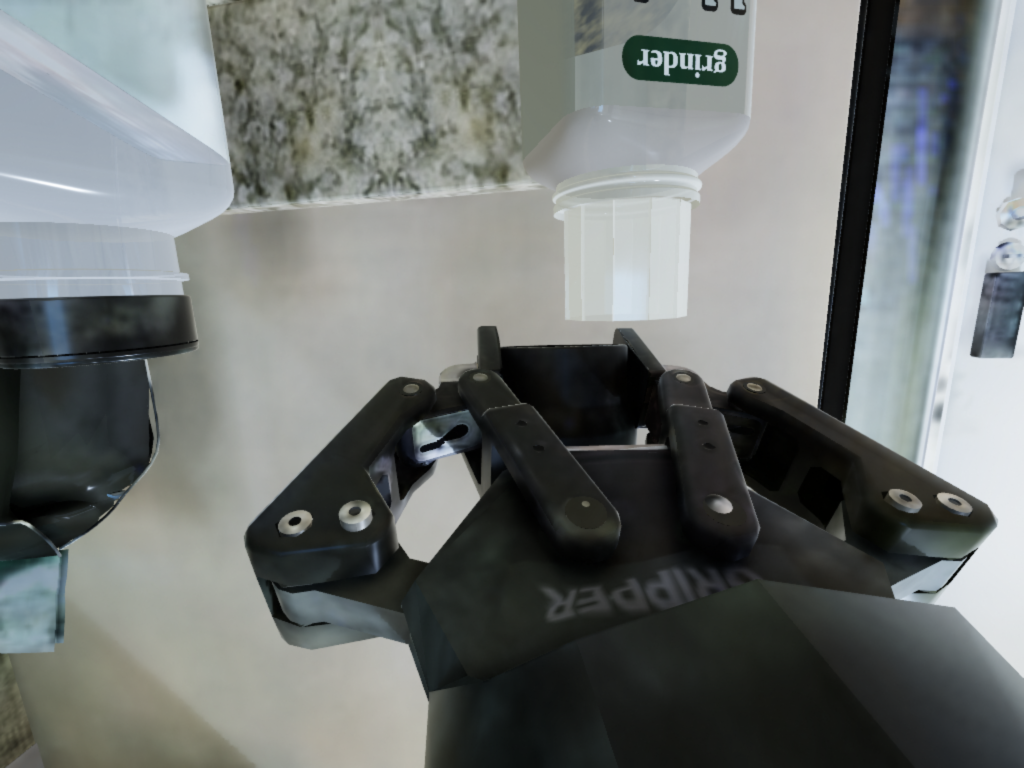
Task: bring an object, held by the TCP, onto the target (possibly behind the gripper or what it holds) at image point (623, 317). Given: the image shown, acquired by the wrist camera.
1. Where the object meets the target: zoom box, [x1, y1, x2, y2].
[280, 150, 740, 610]
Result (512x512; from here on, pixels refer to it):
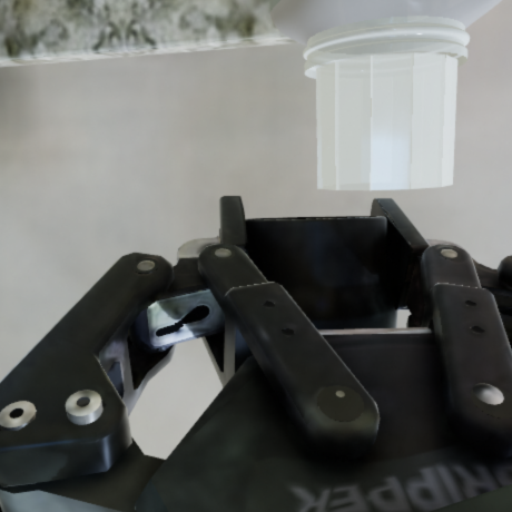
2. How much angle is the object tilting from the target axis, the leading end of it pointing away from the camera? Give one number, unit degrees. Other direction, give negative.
6
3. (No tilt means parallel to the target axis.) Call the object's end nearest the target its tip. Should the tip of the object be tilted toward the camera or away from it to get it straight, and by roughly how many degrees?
Toward the camera, 6°
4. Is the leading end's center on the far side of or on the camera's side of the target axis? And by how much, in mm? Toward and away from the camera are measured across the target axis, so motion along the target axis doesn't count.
Hard to tell from this view: somewhere between 10.0 mm to the camera's side and 6.0 mm to the far side. A closer look or another angle would help.
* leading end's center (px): (310, 217)
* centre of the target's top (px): (382, 186)
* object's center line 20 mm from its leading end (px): (311, 279)
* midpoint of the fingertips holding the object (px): (304, 220)
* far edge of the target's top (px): (378, 182)
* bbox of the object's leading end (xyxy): [236, 215, 386, 220]
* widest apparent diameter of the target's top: 134 px
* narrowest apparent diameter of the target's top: 8 px
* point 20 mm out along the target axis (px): (381, 248)
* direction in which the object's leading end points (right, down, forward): [-0.03, -0.99, -0.10]
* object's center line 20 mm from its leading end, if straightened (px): (311, 278)
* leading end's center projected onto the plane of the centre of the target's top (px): (310, 188)
